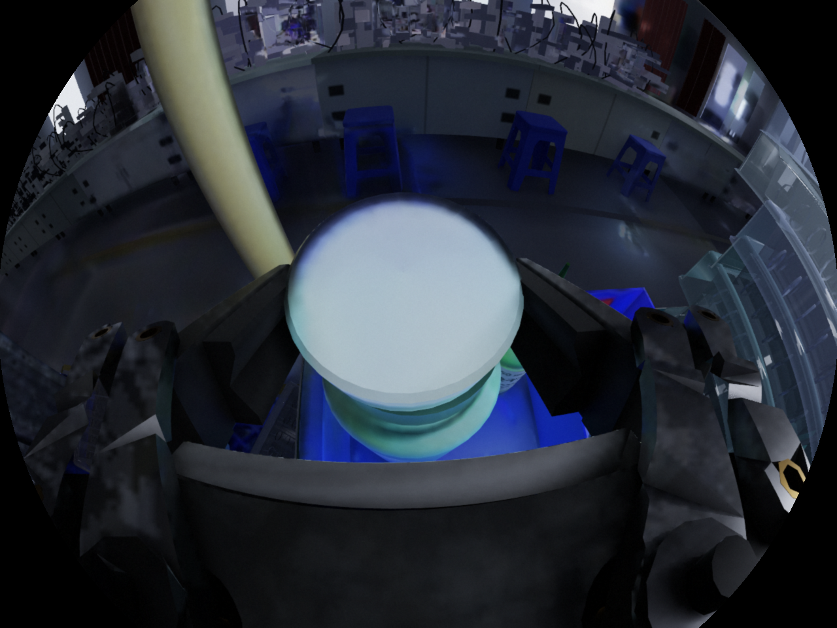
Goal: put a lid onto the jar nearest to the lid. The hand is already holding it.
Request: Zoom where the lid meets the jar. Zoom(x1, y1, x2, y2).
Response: zoom(190, 120, 580, 510)
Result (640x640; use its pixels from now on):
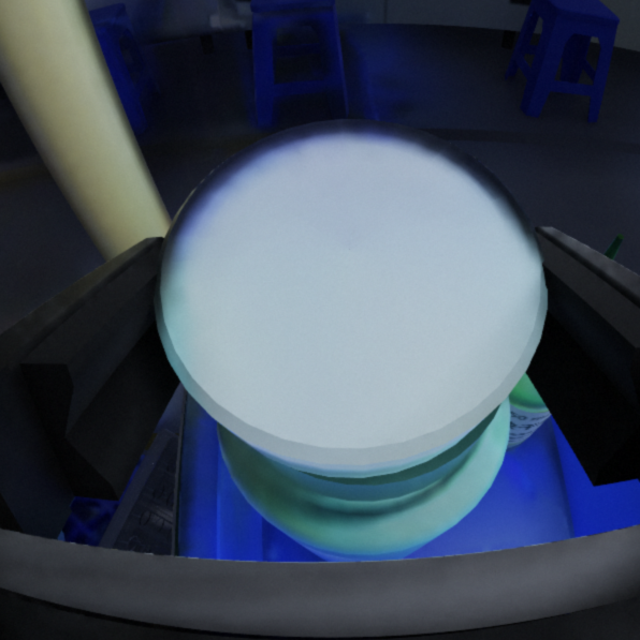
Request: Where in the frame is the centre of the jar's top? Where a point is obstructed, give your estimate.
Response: [364, 335]
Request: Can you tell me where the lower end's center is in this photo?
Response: [351, 305]
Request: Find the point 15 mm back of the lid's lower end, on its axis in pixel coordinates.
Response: [349, 265]
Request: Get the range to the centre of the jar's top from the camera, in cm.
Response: 9.6 cm
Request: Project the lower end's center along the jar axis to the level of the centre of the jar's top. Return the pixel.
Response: [351, 320]
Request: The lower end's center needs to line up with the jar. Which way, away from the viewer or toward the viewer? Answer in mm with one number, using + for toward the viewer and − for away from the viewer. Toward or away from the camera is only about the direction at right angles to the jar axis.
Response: 3.8
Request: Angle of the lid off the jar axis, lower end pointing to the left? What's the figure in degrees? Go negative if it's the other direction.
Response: 0
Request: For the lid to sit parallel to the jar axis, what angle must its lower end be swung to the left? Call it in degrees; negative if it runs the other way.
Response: 0
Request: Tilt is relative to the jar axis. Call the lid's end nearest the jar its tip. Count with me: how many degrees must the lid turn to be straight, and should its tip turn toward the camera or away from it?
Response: 7 degrees, toward the camera.
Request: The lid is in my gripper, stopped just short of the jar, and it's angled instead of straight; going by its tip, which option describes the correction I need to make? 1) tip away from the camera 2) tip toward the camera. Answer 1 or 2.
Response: 2
